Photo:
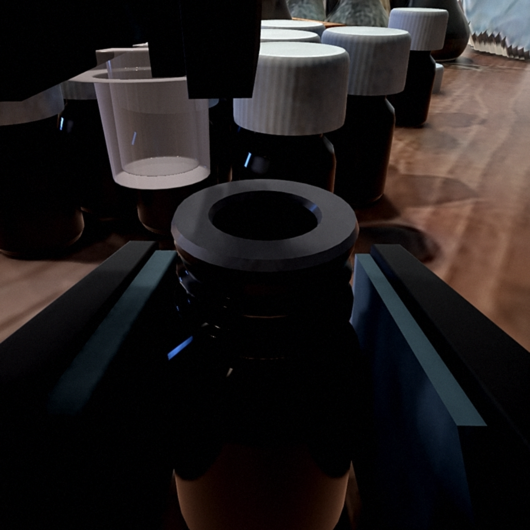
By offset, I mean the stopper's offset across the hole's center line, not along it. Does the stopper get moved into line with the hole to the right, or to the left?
right
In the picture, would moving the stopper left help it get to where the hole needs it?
No
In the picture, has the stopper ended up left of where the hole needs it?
Yes
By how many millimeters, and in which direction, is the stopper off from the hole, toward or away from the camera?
5 mm away from the camera
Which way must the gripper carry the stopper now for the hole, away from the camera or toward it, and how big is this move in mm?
Toward the camera, 5 mm.
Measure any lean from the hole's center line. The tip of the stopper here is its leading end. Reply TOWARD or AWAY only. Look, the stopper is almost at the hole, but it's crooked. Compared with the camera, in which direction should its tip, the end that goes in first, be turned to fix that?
AWAY
